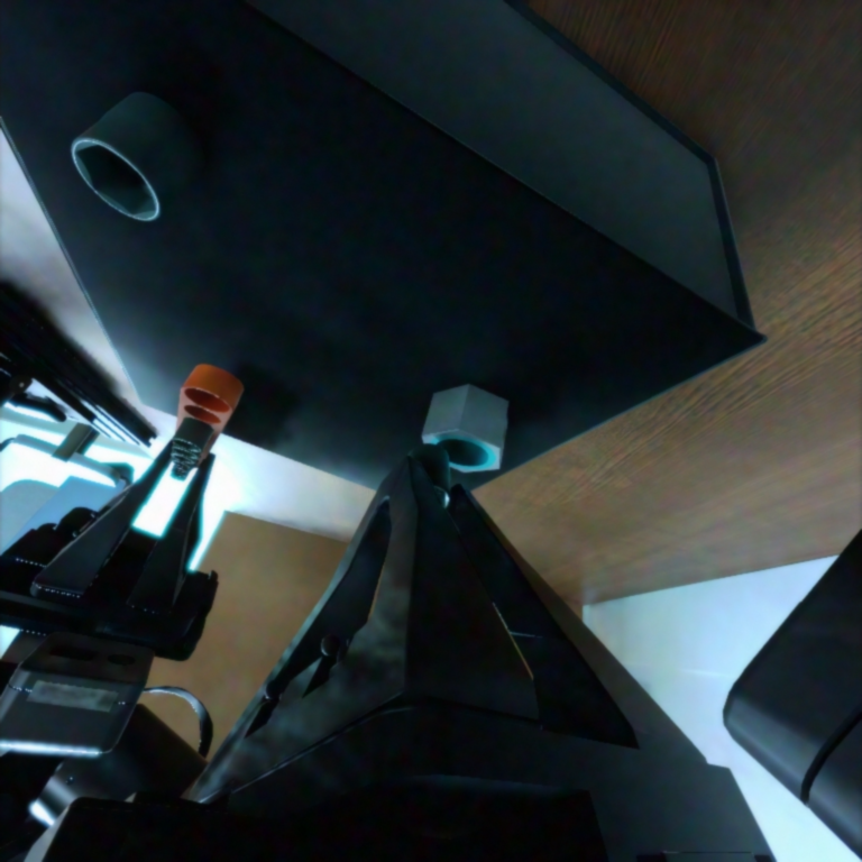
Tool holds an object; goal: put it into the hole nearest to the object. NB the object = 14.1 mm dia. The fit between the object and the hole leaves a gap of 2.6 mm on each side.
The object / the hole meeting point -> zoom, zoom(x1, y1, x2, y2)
zoom(330, 370, 520, 560)
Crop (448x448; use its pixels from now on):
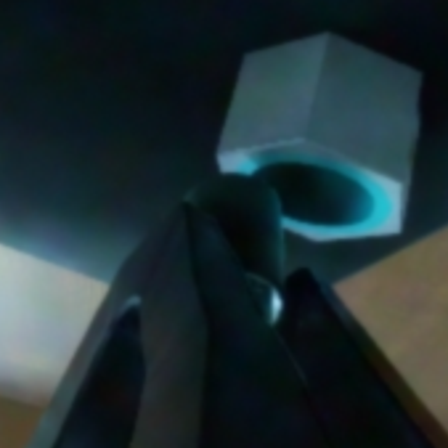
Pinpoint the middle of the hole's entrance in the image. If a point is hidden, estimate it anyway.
[310, 196]
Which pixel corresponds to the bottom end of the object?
[231, 209]
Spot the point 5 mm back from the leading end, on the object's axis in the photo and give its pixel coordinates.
[231, 232]
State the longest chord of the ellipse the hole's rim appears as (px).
130 px
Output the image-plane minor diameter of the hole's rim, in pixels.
59 px
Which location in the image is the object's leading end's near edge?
[234, 169]
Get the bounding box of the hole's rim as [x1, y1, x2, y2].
[247, 162, 375, 226]
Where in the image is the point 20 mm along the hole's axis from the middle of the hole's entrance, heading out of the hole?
[282, 323]
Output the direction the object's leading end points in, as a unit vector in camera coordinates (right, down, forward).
[-0.02, -0.59, 0.81]
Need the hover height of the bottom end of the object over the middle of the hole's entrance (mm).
6.6 mm
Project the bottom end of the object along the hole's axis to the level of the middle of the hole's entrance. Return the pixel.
[242, 169]
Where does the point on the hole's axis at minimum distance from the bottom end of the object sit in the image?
[301, 235]
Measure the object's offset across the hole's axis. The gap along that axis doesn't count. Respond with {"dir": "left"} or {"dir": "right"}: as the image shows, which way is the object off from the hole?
{"dir": "left"}
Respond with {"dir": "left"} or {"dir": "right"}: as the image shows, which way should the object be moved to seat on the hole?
{"dir": "right"}
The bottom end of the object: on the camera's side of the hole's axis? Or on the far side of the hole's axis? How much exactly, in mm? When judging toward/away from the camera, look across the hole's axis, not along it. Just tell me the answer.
Camera's side, 3.0 mm
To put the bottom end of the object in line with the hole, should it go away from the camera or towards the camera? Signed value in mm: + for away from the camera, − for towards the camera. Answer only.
+3.0
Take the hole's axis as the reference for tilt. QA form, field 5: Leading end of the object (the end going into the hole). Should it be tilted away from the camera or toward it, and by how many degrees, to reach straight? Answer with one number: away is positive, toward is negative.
-26°
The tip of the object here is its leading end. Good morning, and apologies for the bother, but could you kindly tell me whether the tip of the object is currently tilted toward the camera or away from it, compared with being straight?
Away
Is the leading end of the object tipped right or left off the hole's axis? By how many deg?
Left, 12°
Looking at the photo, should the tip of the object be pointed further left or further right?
It should be pointed further right.
